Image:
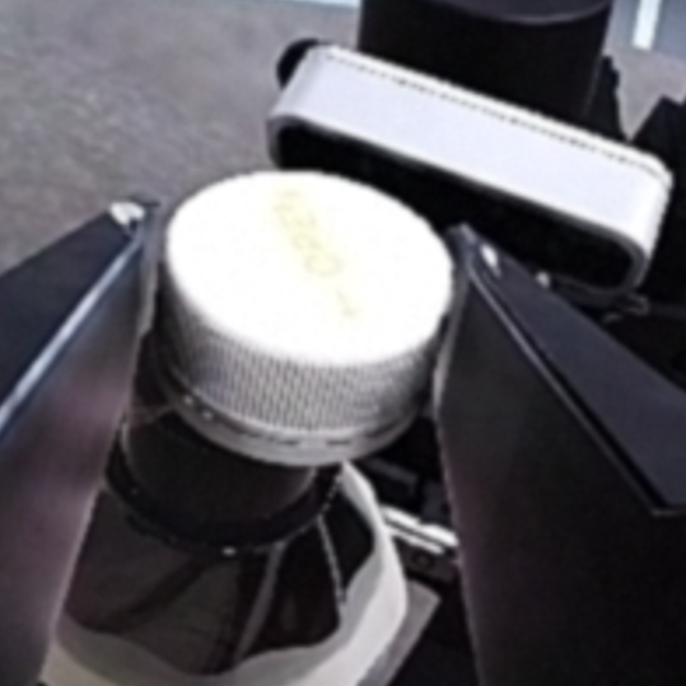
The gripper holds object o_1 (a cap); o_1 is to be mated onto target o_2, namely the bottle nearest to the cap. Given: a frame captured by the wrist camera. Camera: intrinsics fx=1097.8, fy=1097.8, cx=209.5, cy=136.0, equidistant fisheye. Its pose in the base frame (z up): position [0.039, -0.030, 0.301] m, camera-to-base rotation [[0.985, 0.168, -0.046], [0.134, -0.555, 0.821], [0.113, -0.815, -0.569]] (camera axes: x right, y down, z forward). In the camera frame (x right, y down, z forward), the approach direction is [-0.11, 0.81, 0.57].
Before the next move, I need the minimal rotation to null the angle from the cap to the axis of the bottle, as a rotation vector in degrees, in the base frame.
[2, 1, 0]

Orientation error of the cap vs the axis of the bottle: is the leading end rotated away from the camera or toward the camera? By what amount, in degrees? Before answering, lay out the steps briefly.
If it were straight, the cap would be seen about 45° from end-on
It's seen about 46° from end-on
Its top leans 46 - 45 = 1° away from the camera, so its leading end points toward the camera
Answer: 1° toward

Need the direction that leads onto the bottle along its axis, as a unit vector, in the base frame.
[0.00, 0.00, -1.00]

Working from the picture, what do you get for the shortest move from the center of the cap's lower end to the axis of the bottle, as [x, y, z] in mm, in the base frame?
[-5.6, 5.5, 0.0]

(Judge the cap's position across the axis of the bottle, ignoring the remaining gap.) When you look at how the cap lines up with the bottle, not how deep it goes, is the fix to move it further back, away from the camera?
Yes

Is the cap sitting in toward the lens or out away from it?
in

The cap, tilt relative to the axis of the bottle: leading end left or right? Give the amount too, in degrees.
1° right

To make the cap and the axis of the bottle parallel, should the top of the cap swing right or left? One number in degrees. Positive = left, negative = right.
-1

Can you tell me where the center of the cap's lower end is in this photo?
(290, 360)

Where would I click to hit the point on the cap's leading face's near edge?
(270, 463)

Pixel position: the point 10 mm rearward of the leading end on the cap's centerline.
(304, 291)

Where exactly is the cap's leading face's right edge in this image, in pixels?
(425, 384)

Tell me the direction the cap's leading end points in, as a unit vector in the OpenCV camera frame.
[-0.10, 0.83, 0.54]

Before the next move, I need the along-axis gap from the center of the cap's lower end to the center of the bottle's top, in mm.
9.3

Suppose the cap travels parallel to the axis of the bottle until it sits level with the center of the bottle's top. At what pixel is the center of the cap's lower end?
(276, 415)

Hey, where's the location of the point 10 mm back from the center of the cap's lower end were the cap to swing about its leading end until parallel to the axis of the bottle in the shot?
(305, 293)

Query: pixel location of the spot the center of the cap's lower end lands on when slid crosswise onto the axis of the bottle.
(244, 317)
